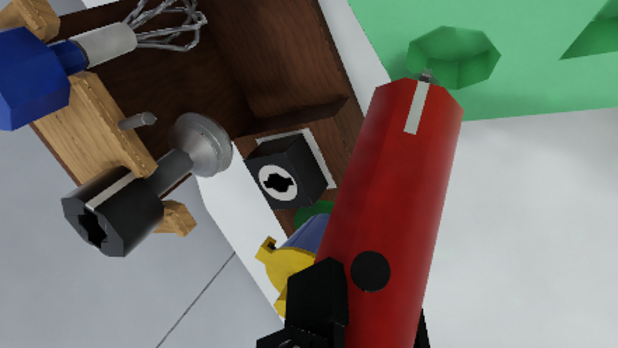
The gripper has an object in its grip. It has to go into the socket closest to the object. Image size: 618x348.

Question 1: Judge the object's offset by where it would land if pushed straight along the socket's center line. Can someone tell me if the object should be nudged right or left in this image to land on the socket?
It should be nudged right.
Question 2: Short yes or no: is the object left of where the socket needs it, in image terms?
Yes
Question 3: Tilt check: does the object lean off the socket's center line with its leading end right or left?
right
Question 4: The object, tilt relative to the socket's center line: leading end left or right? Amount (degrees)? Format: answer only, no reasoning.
right, 7°
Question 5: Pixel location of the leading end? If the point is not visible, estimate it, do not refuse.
(424, 78)
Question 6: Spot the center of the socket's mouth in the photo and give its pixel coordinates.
(450, 61)
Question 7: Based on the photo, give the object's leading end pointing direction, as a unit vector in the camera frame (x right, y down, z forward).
[0.32, -0.84, 0.43]
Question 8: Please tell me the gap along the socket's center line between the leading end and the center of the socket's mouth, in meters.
0.0098 m
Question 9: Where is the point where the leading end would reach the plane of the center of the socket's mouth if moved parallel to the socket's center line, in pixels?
(426, 60)
